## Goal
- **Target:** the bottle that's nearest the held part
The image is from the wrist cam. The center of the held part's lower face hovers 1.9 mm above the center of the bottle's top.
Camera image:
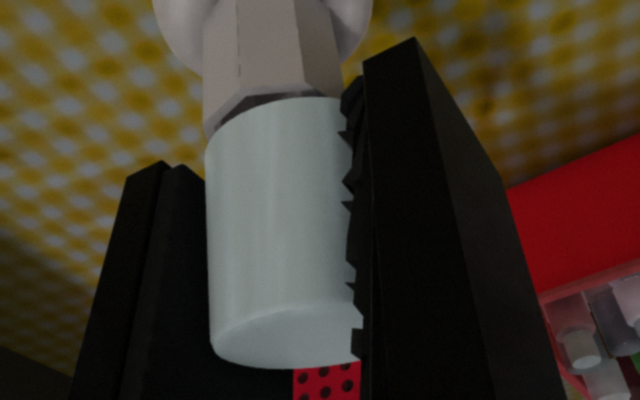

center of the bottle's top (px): (278, 137)
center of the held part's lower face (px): (300, 154)
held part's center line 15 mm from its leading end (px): (313, 255)
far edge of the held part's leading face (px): (304, 199)
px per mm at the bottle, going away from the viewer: 5.0
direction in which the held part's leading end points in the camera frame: [-0.12, -0.87, 0.48]
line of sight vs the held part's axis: 57°
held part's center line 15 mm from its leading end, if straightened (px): (311, 247)
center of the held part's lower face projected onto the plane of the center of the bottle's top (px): (299, 144)

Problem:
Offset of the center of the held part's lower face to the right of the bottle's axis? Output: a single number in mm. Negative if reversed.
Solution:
2.8

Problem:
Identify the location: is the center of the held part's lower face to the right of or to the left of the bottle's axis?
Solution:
right

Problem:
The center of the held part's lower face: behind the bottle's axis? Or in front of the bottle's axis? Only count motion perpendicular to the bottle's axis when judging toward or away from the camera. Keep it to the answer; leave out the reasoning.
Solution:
behind

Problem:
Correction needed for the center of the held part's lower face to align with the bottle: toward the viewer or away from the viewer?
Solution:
toward

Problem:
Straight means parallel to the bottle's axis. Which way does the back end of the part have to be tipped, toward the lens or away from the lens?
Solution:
Toward the lens

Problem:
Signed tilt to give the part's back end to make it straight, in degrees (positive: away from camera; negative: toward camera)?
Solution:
-8°
